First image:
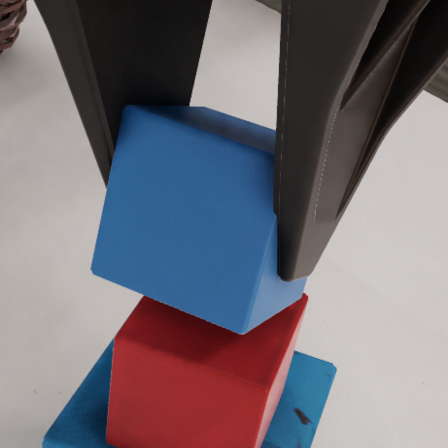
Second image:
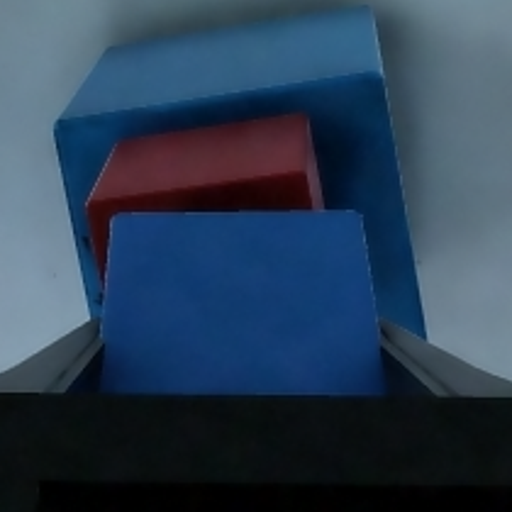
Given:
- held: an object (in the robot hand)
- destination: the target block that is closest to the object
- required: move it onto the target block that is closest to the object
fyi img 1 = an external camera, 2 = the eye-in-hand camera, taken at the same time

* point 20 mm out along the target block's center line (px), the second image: [200, 371]
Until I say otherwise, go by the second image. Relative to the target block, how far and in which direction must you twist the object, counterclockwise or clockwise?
Twist it 10° counterclockwise.
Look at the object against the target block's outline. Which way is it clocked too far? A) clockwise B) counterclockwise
A
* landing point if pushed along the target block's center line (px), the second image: [240, 282]
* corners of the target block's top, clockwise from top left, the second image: [82, 202], [307, 170], [347, 396], [127, 422]
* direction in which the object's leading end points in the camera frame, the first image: [-0.27, 0.91, 0.32]
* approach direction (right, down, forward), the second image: [0.11, -0.14, 0.98]
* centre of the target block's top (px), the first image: [218, 313]
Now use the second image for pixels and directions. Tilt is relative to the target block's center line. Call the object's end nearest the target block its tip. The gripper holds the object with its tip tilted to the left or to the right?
The tip is tilted to the left.
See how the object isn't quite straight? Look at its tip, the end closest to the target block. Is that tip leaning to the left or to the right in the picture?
Left
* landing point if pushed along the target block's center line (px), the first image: [196, 312]
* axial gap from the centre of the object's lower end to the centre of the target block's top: 6 mm
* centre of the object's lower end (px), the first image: [201, 287]
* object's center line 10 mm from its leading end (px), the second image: [238, 363]
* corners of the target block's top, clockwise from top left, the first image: [175, 247], [311, 293], [269, 392], [111, 336]
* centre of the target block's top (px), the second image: [215, 299]
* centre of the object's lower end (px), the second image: [237, 302]
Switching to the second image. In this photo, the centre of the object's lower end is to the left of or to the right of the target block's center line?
right
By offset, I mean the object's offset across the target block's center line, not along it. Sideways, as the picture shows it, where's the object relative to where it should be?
Too far right
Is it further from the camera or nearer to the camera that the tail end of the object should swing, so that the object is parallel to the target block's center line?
nearer
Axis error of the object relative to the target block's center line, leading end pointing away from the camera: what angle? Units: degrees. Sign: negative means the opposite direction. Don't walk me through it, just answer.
-19
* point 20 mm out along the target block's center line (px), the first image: [236, 225]
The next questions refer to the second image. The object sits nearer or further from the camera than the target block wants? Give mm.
Nearer, 3 mm.
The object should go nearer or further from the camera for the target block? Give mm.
Further, 3 mm.
